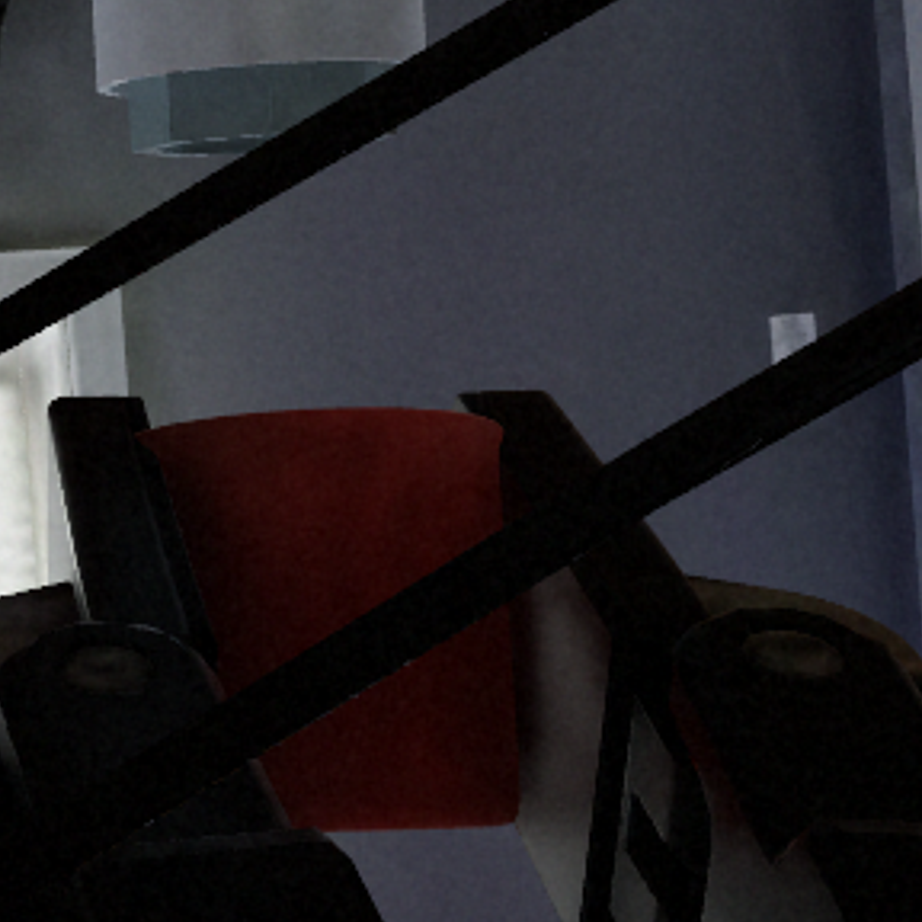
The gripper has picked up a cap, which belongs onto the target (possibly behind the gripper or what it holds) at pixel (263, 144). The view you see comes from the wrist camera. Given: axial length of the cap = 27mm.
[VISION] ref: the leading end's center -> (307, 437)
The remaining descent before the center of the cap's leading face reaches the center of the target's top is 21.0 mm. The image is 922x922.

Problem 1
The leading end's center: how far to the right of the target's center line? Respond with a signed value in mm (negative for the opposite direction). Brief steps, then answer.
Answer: Leading end at (307, 437), target at (263, 144)
Gap along the axis ≈ 21.0 mm
Pushed straight on, it lands at (291, 135)
Its miss has a component of 28.7 px to the right
Scale that way ≈ 14.34 px/mm
Offset = 28.7 / 14.34 = 2.0 mm
Answer: 2.0
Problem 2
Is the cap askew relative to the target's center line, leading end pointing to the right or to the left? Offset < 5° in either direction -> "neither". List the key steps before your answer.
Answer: Leading end at (307, 437)
20 mm back along its center line: (324, 730)
If it were straight, that would be at (322, 725)
The difference has a component of 1.9 px to the right
At about 14.84 px/mm, that's 1.9 / 14.84 = 0.1 mm
Its back end leans asin(0.1 / 20) = 0° that way
Answer: neither
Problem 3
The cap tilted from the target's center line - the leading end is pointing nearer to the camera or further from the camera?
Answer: Further
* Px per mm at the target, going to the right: 14.1
